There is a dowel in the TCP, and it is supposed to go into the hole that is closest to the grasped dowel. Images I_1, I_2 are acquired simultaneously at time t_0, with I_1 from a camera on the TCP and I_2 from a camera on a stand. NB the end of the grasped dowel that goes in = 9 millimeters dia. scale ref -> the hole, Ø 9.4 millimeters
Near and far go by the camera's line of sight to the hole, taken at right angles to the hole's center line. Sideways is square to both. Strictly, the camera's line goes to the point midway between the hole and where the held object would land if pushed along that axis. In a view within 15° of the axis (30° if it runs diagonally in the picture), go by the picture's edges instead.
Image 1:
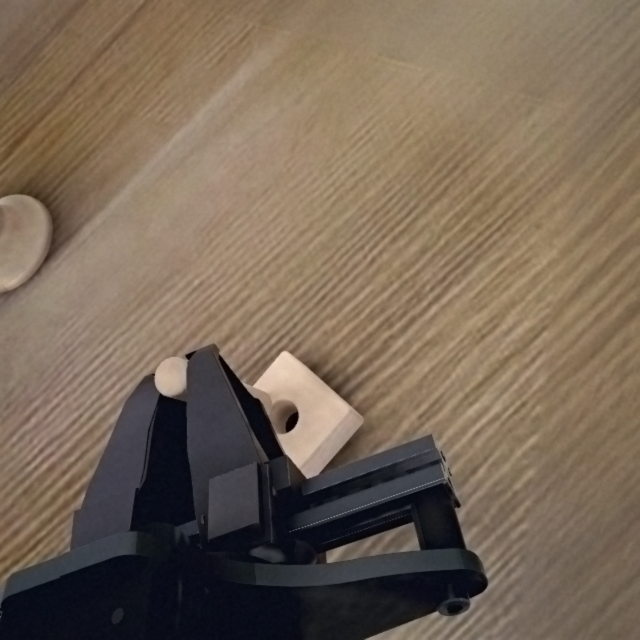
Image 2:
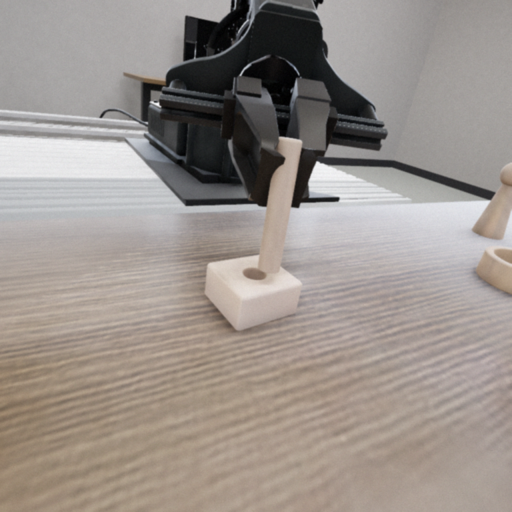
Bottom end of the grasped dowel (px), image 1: (257, 405)
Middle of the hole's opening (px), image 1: (281, 416)
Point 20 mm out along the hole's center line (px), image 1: (253, 400)
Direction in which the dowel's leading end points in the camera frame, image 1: [0.31, 0.25, 0.92]
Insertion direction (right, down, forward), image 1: [0.32, 0.33, 0.89]
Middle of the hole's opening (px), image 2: (254, 272)
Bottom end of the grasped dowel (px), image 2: (268, 268)
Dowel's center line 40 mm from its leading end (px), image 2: (286, 167)
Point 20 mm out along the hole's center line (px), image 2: (262, 228)
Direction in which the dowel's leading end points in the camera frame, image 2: [-0.15, 0.92, 0.36]
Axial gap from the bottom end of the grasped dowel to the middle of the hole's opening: 5 mm
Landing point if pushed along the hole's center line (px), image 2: (266, 278)
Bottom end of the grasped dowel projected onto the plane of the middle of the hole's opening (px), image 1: (264, 409)

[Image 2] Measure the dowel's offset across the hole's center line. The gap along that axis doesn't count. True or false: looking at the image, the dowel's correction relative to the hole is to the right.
False

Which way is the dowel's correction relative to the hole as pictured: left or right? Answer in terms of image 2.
Left

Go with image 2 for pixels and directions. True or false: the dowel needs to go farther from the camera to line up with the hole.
True

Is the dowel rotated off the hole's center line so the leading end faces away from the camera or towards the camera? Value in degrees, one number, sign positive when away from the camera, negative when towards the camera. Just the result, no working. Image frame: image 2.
-5
